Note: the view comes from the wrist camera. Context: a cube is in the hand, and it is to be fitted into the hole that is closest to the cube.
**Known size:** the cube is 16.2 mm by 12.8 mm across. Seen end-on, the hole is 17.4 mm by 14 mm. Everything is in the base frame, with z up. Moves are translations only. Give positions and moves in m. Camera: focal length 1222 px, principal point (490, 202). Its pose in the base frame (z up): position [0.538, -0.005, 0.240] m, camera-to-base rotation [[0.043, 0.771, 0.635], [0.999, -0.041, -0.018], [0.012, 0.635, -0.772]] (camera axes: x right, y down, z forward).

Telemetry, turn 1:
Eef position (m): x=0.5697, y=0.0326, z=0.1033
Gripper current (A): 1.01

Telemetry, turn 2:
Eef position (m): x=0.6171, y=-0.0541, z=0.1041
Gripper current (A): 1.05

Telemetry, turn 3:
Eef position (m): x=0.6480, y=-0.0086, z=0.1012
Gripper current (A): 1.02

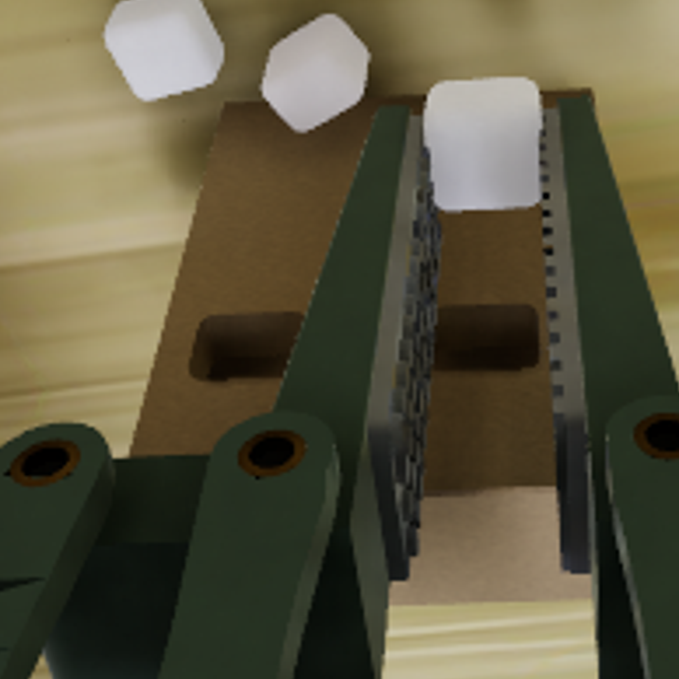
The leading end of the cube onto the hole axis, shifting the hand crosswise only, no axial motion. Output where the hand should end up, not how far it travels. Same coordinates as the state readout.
x=0.6480, y=-0.0105, z=0.1081

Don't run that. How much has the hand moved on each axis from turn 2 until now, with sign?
x=0.0309, y=0.0455, z=-0.0029

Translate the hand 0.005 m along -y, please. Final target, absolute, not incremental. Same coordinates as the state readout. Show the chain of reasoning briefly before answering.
Now at x=0.6480, y=-0.0086, z=0.1012
Move by x=0.0000, y=-0.0050, z=0.0000
x: 0.6480 + 0.0000 = 0.6480
y: -0.0086 - 0.0050 = -0.0136
z: 0.1012 + 0.0000 = 0.1012
=> x=0.6480, y=-0.0136, z=0.1012
